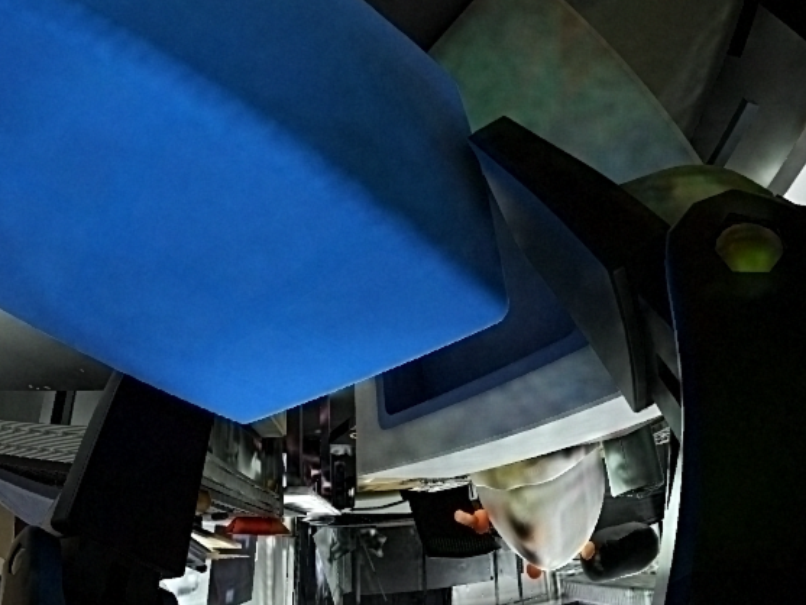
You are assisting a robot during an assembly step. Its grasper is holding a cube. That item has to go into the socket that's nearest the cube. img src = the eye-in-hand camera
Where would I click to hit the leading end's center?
[356, 254]

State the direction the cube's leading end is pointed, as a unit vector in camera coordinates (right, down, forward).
[0.79, 0.44, 0.42]

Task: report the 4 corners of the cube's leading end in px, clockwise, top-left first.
[293, 229], [466, 81], [516, 323], [244, 429]

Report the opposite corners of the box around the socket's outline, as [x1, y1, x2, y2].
[370, 126, 579, 418]

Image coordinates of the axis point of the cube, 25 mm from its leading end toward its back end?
[239, 180]

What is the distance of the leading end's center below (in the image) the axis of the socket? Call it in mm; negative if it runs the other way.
2.2

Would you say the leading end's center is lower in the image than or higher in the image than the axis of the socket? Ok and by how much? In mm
lower, 2.2 mm

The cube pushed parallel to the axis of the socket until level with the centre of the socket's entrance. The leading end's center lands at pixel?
[493, 304]

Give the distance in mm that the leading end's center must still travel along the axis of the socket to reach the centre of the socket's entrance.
38.0 mm

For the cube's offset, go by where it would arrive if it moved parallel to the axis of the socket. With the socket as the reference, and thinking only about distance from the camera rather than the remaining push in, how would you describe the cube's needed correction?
Further from the camera

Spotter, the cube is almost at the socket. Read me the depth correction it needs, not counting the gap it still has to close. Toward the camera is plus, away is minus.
-19.4 mm

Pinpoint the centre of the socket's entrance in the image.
[446, 276]

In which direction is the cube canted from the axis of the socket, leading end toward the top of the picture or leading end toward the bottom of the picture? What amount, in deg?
down, 13 degrees

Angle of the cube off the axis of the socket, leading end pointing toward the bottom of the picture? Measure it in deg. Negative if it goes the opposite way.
13
